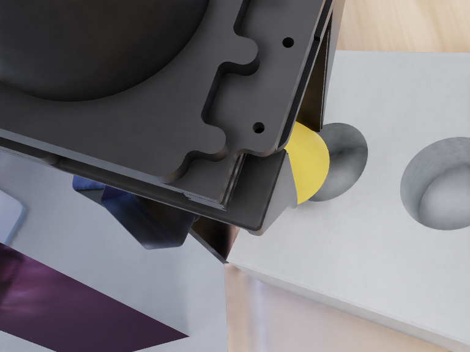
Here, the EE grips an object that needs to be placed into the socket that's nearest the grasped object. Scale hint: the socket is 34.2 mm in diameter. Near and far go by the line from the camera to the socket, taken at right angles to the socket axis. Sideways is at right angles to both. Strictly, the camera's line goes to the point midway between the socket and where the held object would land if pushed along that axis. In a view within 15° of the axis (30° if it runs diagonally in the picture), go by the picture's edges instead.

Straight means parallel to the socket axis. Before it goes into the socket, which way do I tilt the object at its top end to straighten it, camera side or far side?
Far side
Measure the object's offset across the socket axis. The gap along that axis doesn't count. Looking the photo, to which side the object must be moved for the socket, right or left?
Right
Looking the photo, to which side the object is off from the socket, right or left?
Left
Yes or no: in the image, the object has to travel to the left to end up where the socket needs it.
No
